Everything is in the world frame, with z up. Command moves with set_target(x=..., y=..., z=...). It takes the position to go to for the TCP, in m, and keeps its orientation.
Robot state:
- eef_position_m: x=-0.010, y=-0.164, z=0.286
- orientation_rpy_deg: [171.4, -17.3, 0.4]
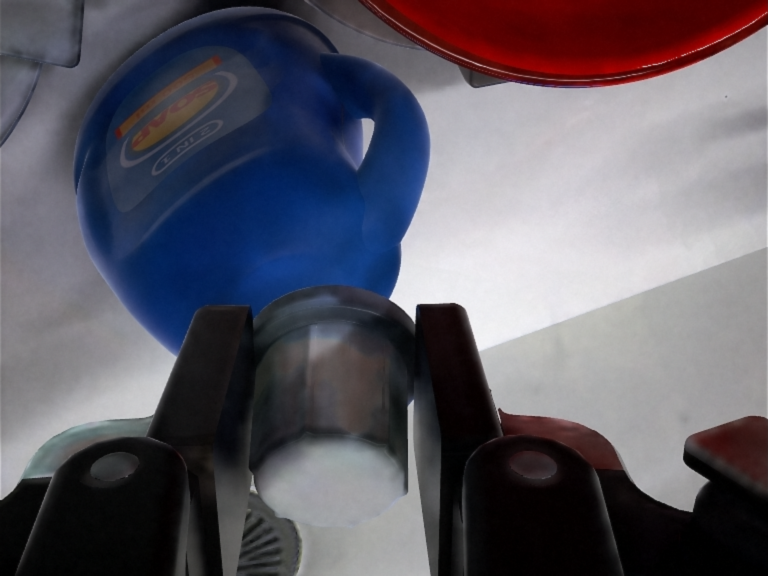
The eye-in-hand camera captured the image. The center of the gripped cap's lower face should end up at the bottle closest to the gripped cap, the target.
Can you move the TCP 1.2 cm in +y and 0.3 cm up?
set_target(x=-0.010, y=-0.152, z=0.289)

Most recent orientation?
[171.4, -17.3, 0.4]

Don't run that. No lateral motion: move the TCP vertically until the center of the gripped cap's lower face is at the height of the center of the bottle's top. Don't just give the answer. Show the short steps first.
Now at x=-0.010, y=-0.164, z=0.286
Move by x=0.000, y=0.000, z=-0.025
x: -0.010 + 0.000 = -0.010
y: -0.164 + 0.000 = -0.164
z: 0.286 - 0.025 = 0.261
Answer: set_target(x=-0.010, y=-0.164, z=0.261)
